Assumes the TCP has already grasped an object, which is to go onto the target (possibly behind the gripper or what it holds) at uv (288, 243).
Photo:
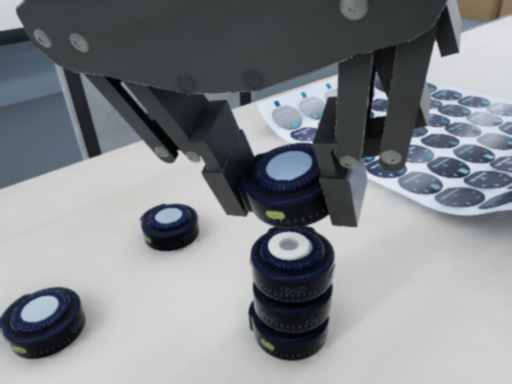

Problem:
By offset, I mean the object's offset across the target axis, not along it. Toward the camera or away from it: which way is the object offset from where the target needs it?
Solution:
Toward

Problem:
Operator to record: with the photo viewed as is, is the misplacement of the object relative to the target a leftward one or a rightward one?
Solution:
Rightward

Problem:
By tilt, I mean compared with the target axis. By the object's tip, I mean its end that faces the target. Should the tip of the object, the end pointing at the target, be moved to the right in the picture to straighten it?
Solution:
No

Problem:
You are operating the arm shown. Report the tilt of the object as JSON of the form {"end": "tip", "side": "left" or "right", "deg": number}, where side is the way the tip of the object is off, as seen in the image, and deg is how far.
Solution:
{"end": "tip", "side": "right", "deg": 11}

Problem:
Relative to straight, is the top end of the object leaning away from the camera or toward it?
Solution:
It leans 9 degrees toward the camera.

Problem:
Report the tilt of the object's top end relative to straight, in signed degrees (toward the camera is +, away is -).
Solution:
+9°

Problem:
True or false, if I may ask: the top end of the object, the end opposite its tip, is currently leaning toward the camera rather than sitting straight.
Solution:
True
